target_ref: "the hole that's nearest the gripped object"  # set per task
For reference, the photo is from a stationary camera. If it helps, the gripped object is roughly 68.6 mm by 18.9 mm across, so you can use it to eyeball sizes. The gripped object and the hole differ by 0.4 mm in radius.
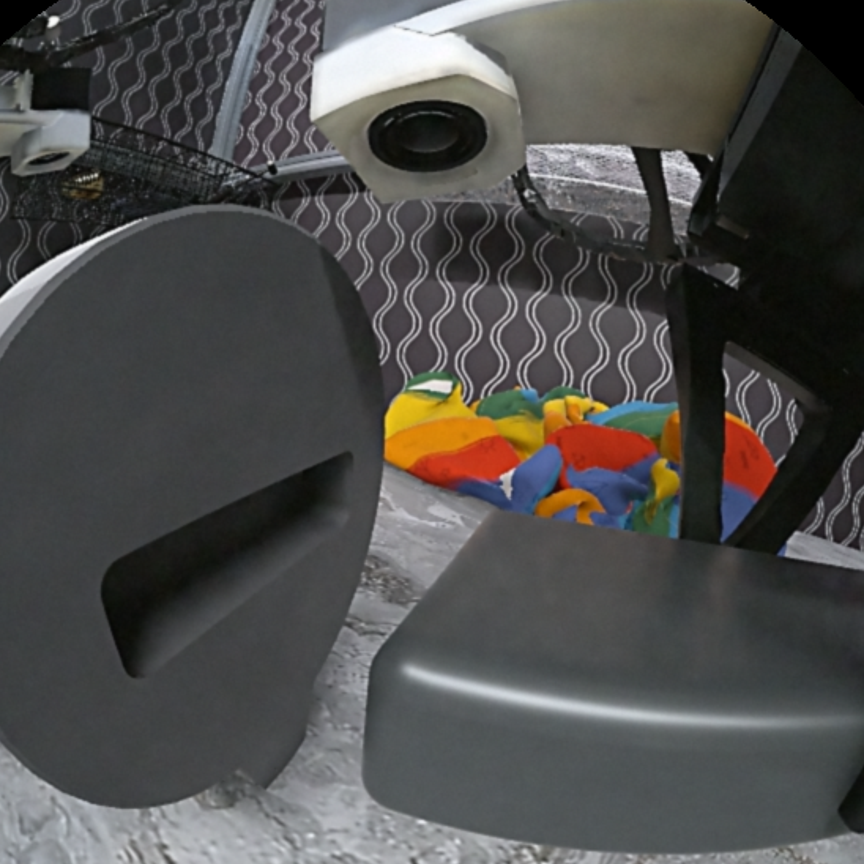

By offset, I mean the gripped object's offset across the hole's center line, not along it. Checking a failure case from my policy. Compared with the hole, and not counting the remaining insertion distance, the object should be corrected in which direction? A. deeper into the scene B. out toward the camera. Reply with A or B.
A
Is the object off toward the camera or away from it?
toward
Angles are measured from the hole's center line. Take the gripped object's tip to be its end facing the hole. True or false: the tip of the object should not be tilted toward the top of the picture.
False
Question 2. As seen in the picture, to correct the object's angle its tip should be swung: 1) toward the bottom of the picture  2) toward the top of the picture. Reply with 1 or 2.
2
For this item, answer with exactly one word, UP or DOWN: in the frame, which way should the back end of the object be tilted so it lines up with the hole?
DOWN
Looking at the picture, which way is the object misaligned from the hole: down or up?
Down
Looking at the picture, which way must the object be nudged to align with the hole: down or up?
Up
